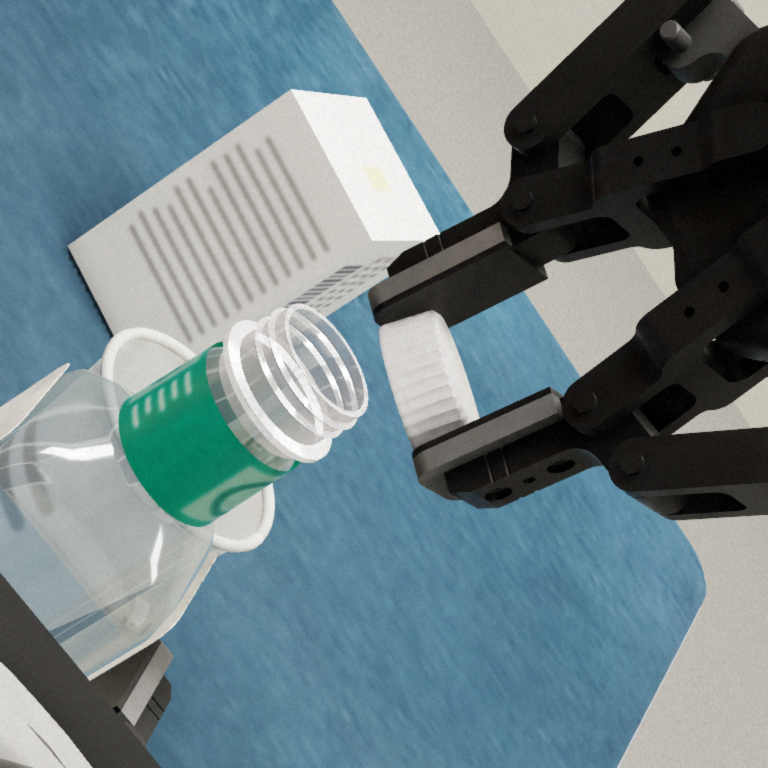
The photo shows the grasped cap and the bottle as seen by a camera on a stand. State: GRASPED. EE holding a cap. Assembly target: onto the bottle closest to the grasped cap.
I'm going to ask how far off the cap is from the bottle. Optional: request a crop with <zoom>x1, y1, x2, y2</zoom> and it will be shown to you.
<zoom>180, 330, 600, 750</zoom>
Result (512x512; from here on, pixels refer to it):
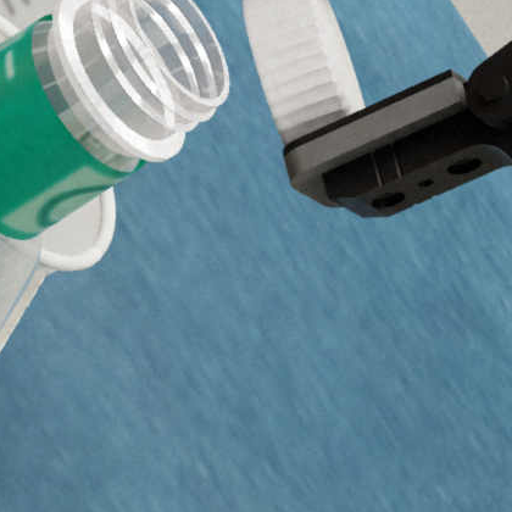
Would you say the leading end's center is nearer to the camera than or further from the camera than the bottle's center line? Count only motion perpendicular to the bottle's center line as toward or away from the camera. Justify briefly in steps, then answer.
Leading end at [274, 87], bottle at [179, 36]
Gap along the axis ≈ 9.4 mm
Pushed straight on, it lands at [235, 111]
Its miss has a component of 7.7 px further from the camera
Scale that way ≈ 2.13 px/mm
Offset = 7.7 / 2.13 = 3.6 mm
Answer: Further
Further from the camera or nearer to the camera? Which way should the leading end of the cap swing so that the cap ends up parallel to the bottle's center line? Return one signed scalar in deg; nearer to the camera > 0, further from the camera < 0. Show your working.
If it were straight, the cap would be seen about 67° from end-on
It's seen about 83° from end-on
Its rear end leans 83 - 67 = 16° further from the camera, so its leading end points nearer to the camera
Answer: -16
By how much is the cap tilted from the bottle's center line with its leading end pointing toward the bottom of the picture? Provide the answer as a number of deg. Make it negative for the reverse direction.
-14
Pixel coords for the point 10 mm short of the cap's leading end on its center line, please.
[324, 70]
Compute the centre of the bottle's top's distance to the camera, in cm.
58.3 cm
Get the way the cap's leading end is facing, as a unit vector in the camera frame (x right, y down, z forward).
[-0.94, 0.31, 0.12]
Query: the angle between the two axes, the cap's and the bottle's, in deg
21°
